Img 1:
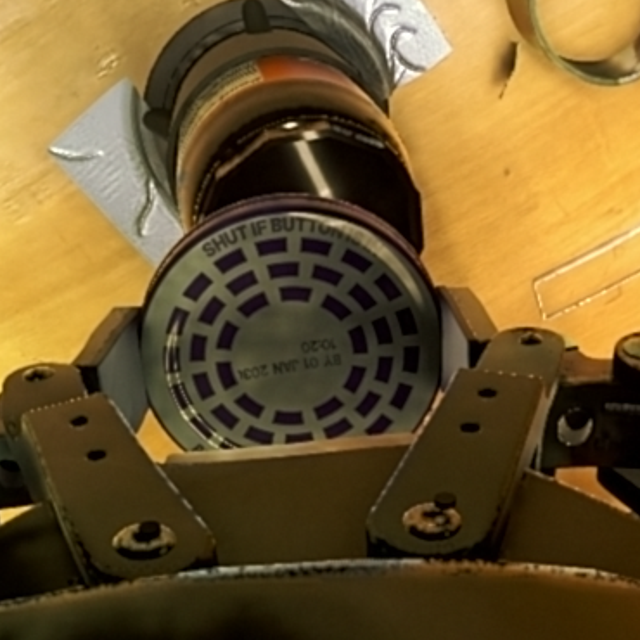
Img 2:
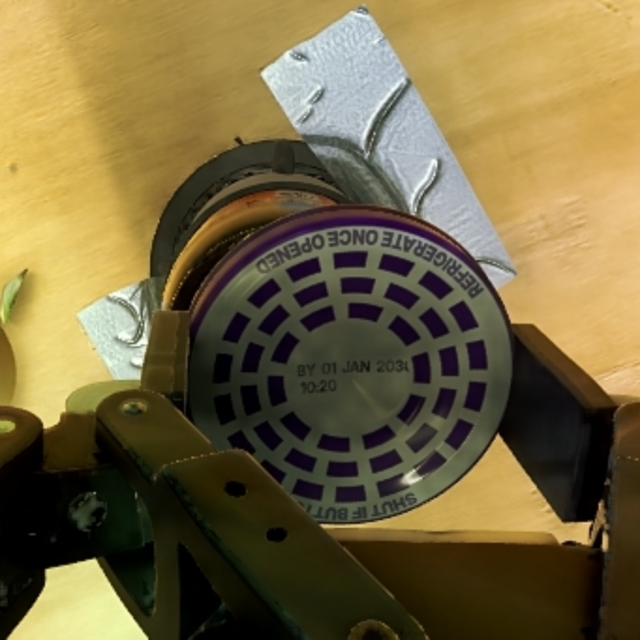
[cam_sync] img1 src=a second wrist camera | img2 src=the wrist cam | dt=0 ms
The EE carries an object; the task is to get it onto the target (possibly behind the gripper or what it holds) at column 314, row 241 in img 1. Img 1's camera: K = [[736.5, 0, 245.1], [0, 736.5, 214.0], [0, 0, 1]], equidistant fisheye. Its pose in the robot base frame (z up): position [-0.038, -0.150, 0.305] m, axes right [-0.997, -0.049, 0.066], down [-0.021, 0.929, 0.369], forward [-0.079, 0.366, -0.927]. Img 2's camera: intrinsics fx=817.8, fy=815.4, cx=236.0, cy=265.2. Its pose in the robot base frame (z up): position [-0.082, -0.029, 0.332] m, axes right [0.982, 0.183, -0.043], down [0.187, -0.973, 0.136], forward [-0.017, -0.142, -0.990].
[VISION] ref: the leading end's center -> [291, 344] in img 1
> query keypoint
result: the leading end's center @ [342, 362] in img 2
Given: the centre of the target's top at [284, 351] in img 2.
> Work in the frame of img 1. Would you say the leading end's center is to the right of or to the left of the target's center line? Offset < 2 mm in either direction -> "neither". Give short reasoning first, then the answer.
Leading end at [291, 344], target at [314, 241]
Gap along the axis ≈ 36.2 mm
Pushed straight on, it lands at [274, 270]
Its miss has a component of 46.6 px to the left
Scale that way ≈ 3.88 px/mm
Offset = 46.6 / 3.88 = 12.0 mm
=> left
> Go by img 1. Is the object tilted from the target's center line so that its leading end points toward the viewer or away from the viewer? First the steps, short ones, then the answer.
Leading end at [291, 344]
10 mm back along its center line: [292, 363]
If it were straight, that would be at [297, 369]
The difference has a component of 7.2 px toward the viewer
At about 4.03 px/mm, that's 7.2 / 4.03 = 1.8 mm
Its tail end leans asin(1.8 / 10) = 10° that way, so its leading end points away from the viewer
=> away
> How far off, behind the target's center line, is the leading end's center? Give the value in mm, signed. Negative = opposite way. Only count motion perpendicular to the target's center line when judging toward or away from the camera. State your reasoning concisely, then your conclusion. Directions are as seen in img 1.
Img 1: leading end at [291, 344], target at [314, 241]
Img 2: leading end at [342, 362], target at [284, 351]
Let g be the gap along the axis, d the offset away from img 1's camera, and s the offset to the right in img 1
s ≈ -12.0 mm
In img 1 it looks 19.1 mm out along the axis: 0.43 g + 0.9 d + 0.07 s = 19.1
In img 2 it looks 2.9 mm out along the axis: 0.24 g - 0.97 d + 0.08 s = 2.9
Solving: g = 36.0 mm, d = 4.9 mm
=> 4.9
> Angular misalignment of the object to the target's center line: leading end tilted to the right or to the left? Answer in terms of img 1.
right
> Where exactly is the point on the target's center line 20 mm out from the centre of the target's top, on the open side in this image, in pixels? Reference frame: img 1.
[327, 275]
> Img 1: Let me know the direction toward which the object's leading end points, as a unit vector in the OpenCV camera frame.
[0.04, -0.22, 0.97]
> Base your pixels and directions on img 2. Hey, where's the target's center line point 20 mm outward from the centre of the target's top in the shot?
[286, 372]
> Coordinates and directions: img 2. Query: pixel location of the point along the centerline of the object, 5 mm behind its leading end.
[346, 373]
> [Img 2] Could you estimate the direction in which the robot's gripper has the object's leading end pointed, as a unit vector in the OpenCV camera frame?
[-0.04, -0.30, 0.95]
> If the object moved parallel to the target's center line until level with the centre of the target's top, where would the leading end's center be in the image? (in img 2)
[330, 325]
